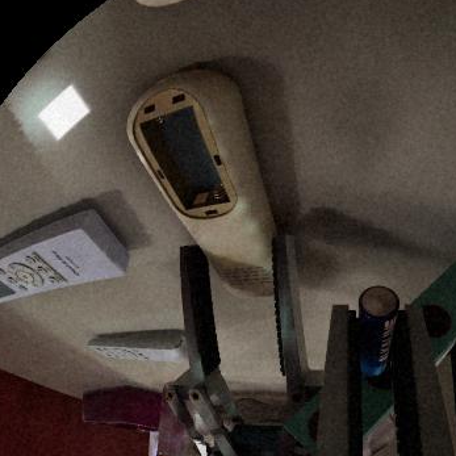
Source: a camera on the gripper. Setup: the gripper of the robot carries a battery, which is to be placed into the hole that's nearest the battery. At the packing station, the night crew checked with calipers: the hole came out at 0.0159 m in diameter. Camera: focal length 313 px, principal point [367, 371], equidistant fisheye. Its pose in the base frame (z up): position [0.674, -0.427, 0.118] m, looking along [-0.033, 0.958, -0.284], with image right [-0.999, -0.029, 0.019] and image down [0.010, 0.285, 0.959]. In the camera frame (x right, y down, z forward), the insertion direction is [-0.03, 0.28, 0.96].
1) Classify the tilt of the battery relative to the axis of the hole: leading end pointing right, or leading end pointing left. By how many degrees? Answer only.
Right, 1°
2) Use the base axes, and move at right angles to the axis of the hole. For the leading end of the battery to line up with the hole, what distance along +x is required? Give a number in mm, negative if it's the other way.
-5.9
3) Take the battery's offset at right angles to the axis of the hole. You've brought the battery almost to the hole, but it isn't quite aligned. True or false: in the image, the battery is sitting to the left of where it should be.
True
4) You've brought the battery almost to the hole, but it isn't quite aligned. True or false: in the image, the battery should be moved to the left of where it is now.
False
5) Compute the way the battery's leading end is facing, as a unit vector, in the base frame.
[0.00, 1.00, 0.05]
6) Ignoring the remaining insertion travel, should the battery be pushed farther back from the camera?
Yes.
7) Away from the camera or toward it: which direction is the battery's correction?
Away from the camera.
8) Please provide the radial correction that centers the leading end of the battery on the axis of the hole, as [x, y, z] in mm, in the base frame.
[-5.9, 0.0, -2.0]
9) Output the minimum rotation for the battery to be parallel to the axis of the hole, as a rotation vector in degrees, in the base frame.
[-3, 0, 0]
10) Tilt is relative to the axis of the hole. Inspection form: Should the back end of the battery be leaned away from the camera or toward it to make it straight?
The back end should be leaned 3° toward the camera.
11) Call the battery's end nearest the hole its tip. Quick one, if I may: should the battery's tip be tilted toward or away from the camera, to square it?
Away
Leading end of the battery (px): [372, 363]
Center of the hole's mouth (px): [384, 370]
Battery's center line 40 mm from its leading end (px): [378, 307]
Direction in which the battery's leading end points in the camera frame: [-0.03, 0.33, 0.94]
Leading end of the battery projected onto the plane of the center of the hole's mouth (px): [370, 375]
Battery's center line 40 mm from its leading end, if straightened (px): [378, 314]
